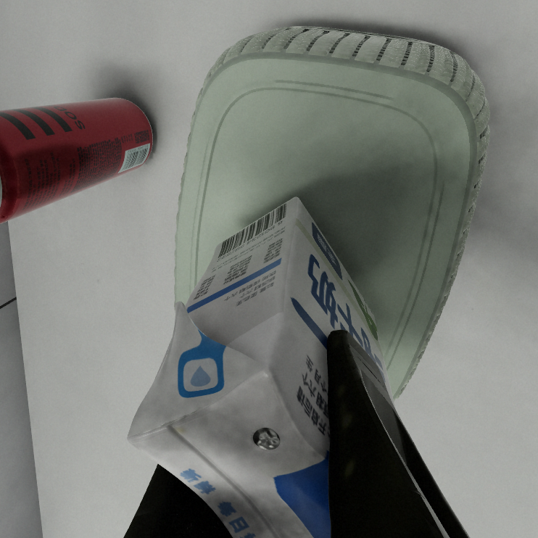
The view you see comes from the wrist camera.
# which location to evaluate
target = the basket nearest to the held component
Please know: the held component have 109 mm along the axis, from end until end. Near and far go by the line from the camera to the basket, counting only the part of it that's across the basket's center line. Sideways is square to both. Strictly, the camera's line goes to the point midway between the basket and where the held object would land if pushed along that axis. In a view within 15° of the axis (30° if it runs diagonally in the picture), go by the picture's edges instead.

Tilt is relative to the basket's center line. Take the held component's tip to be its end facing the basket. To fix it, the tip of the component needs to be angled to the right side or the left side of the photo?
It needs to be angled to the right side.
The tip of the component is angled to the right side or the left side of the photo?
It is angled to the left side.
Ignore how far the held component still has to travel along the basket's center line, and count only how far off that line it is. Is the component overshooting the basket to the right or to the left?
right
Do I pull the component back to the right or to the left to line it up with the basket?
left
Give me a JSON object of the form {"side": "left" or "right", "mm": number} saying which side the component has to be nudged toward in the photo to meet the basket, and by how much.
{"side": "left", "mm": 2.4}
